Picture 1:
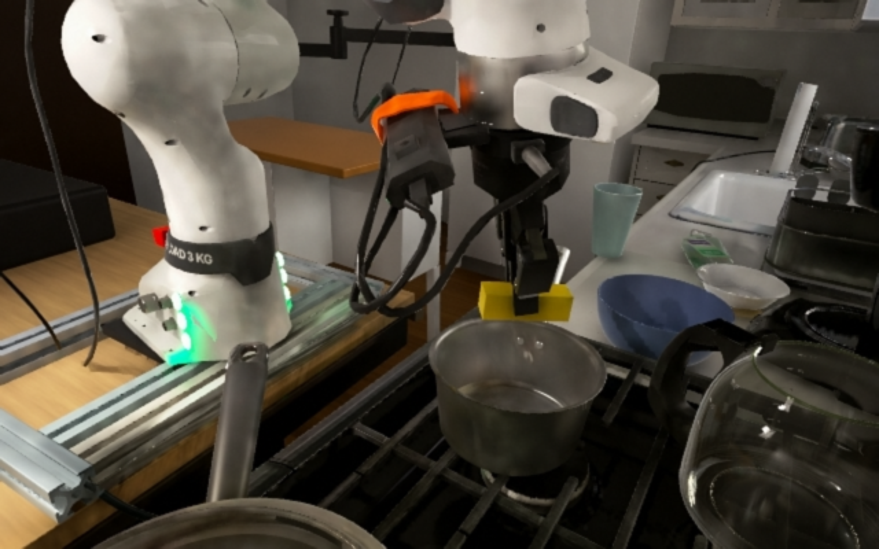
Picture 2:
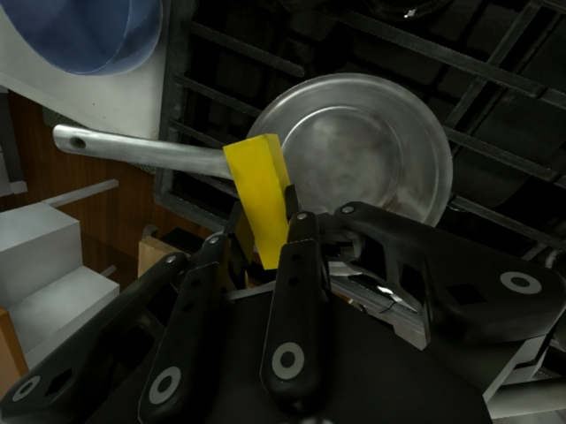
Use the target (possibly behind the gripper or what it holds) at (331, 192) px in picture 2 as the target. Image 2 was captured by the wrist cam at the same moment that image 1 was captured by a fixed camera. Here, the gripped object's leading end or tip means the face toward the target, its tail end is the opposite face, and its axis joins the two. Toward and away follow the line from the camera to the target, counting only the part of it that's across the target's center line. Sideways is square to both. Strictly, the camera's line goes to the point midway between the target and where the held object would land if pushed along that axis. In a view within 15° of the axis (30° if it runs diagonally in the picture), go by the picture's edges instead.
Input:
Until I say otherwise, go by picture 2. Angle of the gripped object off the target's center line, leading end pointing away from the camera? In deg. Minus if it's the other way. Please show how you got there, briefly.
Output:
Leading end at [275, 197]
20 mm back along its center line: [267, 207]
If it were straight, that would be at [266, 208]
The difference has a component of 1.5 px nearer to the camera
At about 1.45 px/mm, that's 1.5 / 1.45 = 1.0 mm
Its tail end leans asin(1.0 / 20) = 3° that way, so its leading end points further from the camera
So: 3
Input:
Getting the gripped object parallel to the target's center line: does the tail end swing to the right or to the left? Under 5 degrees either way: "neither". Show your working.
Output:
Leading end at [275, 197]
20 mm back along its center line: [267, 207]
If it were straight, that would be at [266, 208]
The difference has a component of 0.4 px to the right
At about 1.62 px/mm, that's 0.4 / 1.62 = 0.2 mm
Its tail end leans asin(0.2 / 20) = 1° that way, so its leading end points to the left
So: neither
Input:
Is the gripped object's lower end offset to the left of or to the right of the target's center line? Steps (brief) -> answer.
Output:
Leading end at [275, 197], target at [331, 192]
Gap along the axis ≈ 24.6 mm
Pushed straight in, it lands at [283, 187]
Its miss has a component of 44.7 px to the left
Scale that way ≈ 1.28 px/mm
Offset = 44.7 / 1.28 = 34.9 mm
So: left
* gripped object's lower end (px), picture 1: [522, 313]
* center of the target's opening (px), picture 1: [515, 357]
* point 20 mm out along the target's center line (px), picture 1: [518, 337]
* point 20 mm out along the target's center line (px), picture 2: [329, 201]
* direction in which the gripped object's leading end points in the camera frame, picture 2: [0.21, -0.34, 0.92]
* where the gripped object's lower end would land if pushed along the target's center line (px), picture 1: [519, 336]
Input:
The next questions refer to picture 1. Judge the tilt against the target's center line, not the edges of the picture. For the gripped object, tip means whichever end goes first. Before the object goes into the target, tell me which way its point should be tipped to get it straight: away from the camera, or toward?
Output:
Toward
